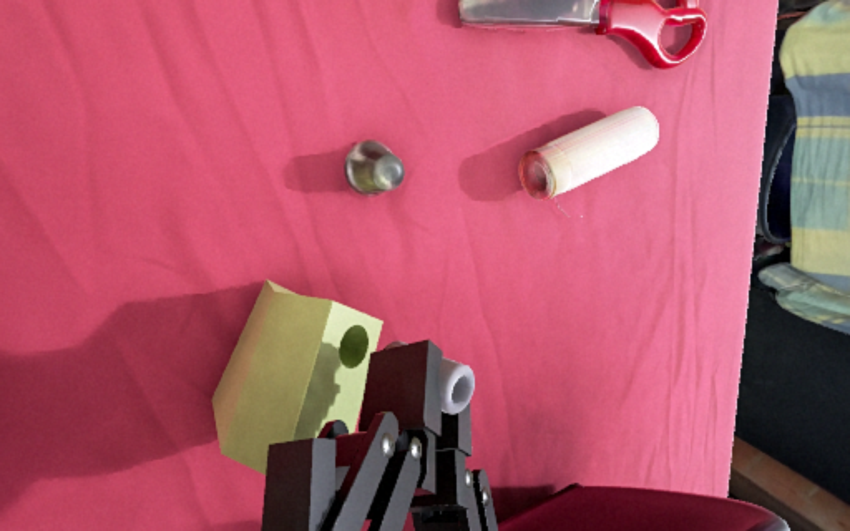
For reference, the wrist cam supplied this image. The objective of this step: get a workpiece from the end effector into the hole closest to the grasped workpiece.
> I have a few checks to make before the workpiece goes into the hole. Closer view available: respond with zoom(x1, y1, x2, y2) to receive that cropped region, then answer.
zoom(300, 270, 510, 480)
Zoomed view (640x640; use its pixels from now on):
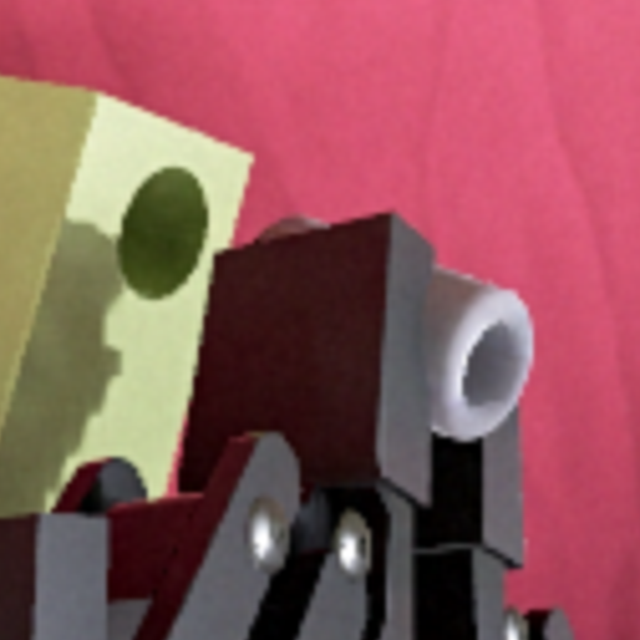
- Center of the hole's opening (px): [165, 233]
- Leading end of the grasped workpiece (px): [279, 278]
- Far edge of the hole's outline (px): [205, 242]
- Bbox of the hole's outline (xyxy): [118, 166, 207, 300]
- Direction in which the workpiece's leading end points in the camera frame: [-0.73, -0.14, 0.67]
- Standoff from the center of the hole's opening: 16 mm
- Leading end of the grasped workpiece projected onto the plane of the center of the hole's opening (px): [145, 247]
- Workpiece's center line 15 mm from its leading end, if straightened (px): [419, 309]
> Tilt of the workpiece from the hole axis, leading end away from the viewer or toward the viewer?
Away
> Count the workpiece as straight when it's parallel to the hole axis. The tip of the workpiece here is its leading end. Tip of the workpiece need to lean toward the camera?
Yes
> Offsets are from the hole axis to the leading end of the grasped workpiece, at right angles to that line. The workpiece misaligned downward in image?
Yes
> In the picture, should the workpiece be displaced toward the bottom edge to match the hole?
No
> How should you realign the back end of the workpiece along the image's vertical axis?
Tilt it up
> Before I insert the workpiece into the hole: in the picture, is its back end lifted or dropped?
Dropped
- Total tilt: 11°
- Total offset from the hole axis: 3 mm
